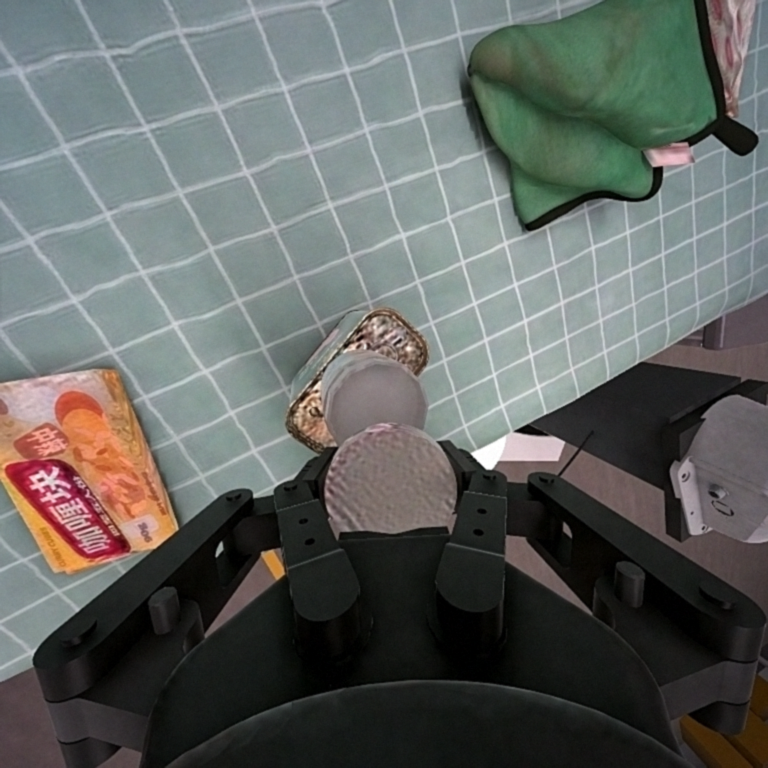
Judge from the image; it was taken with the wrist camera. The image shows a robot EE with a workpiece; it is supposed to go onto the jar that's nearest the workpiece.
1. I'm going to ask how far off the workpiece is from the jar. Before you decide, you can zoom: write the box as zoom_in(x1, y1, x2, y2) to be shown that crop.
zoom_in(250, 290, 550, 590)
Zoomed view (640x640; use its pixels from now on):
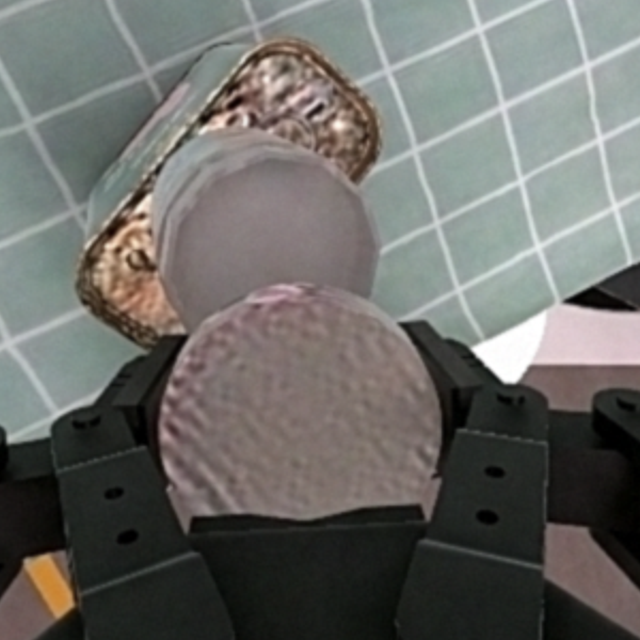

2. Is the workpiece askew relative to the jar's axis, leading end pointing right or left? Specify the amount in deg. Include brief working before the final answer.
Leading end at (298, 408)
10 mm back along its center line: (300, 434)
If it were straight, that would be at (313, 436)
The difference has a component of 13.1 px left
At about 5.02 px/mm, that's 13.1 / 5.02 = 2.6 mm
Its tail end leans asin(2.6 / 10) = 15° that way, so its leading end points right
=> Right, 15°

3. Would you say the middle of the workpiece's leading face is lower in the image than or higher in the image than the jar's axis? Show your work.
Leading end at (298, 408), jar at (277, 262)
Gap along the axis ≈ 13.1 mm
Pushed straight on, it lands at (281, 376)
Its miss has a component of 115.2 px down in the image
Scale that way ≈ 4.16 px/mm
Offset = 115.2 / 4.16 = 27.7 mm
=> Lower

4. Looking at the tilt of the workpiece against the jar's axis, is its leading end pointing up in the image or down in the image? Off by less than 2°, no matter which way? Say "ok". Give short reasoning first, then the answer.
Leading end at (298, 408)
10 mm back along its center line: (300, 434)
If it were straight, that would be at (313, 436)
The difference has a component of 3.1 px up in the image
At about 4.55 px/mm, that's 3.1 / 4.55 = 0.7 mm
Its tail end leans asin(0.7 / 10) = 4° that way, so its leading end points down in the image
=> Down

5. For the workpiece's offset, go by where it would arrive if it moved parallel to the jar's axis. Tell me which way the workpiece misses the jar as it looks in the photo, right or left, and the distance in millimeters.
Right, 1.0 millimeters

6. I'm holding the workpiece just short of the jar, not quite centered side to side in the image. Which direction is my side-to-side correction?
Leftward.

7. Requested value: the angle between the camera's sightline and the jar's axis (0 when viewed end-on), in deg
25°

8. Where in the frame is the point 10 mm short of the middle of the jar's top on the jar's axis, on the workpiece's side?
(290, 278)

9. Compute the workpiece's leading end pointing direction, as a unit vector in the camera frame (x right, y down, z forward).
[-0.01, -0.18, 0.98]
